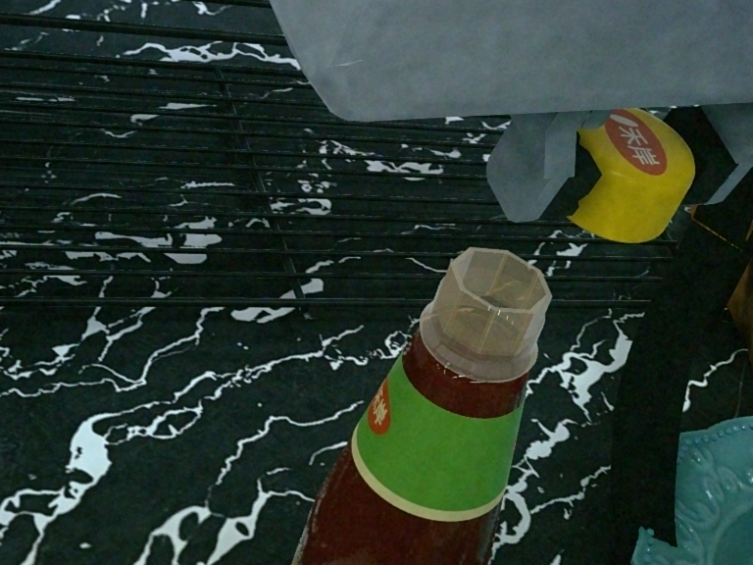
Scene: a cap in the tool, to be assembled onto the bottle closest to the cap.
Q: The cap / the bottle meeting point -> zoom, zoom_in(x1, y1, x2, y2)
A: zoom_in(383, 30, 753, 400)
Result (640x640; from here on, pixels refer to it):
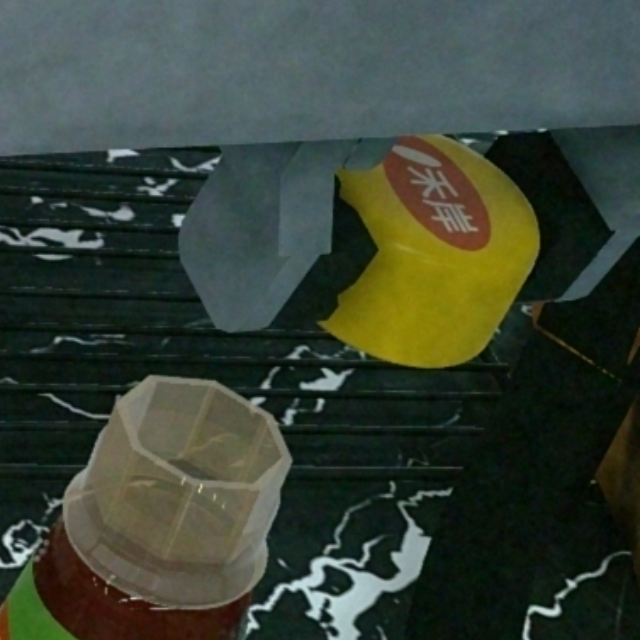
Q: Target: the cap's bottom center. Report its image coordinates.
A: [383, 287]
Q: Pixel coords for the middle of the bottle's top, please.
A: [204, 431]
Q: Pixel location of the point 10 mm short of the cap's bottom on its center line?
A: [413, 231]
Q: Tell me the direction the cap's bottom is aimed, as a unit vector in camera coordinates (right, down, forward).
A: [-0.29, 0.69, 0.66]
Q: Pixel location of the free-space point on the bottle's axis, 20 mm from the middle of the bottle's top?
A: [249, 317]
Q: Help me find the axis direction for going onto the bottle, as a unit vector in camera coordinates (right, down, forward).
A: [-0.25, 0.76, 0.60]
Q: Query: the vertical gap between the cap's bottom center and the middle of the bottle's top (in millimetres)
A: 28.1
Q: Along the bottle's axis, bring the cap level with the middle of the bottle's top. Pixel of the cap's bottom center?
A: [313, 448]
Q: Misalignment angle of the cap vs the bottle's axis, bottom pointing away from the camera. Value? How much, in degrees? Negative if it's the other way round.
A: 4
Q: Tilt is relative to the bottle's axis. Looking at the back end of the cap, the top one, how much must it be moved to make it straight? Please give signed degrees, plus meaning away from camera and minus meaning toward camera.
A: +4°
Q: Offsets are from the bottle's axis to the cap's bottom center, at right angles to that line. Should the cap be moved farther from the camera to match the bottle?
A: No
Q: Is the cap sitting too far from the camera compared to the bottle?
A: Yes
